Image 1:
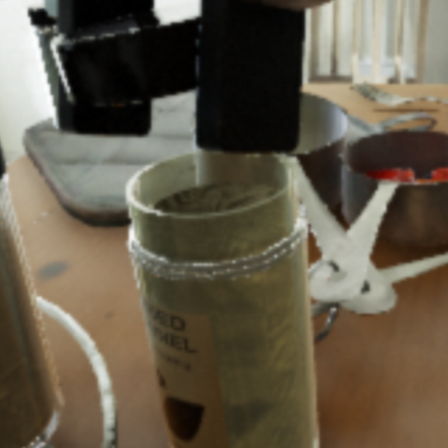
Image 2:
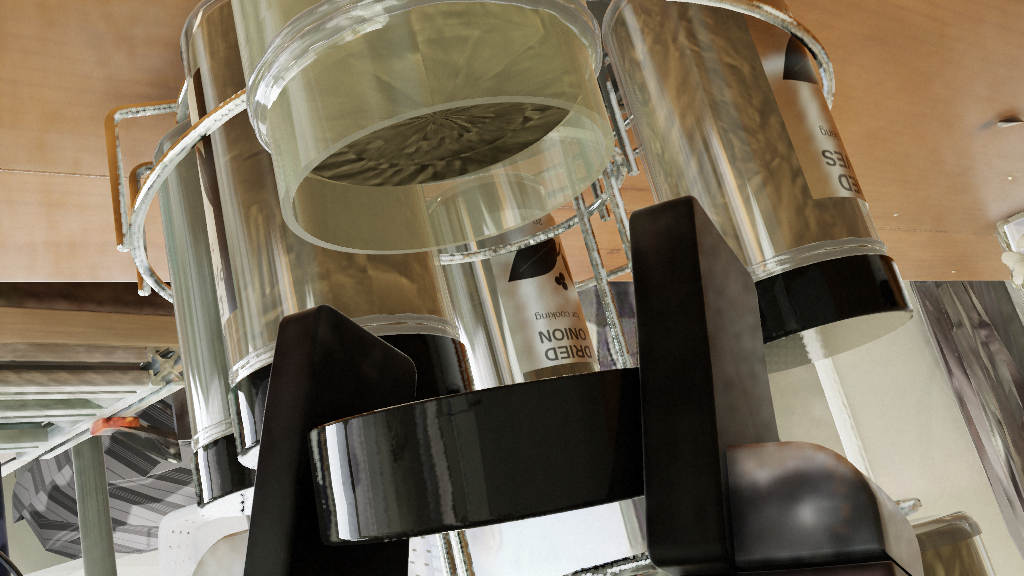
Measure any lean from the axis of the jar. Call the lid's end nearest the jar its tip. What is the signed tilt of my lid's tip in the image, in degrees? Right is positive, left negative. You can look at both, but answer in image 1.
7°
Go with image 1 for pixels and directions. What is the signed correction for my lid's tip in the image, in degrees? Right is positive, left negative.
-7°
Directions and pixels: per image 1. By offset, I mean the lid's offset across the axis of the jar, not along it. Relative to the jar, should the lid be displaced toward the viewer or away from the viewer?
Away from the viewer
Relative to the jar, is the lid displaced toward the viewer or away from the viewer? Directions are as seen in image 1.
Toward the viewer
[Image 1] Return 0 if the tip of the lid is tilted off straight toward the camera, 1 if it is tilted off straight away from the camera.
0
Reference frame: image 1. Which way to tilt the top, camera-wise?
Toward the camera.
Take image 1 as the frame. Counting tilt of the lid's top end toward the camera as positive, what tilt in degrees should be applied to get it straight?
3°
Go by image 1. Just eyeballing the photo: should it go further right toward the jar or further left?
It should go further right.
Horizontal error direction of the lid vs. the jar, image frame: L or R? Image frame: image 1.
L
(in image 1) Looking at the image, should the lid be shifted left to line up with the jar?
No
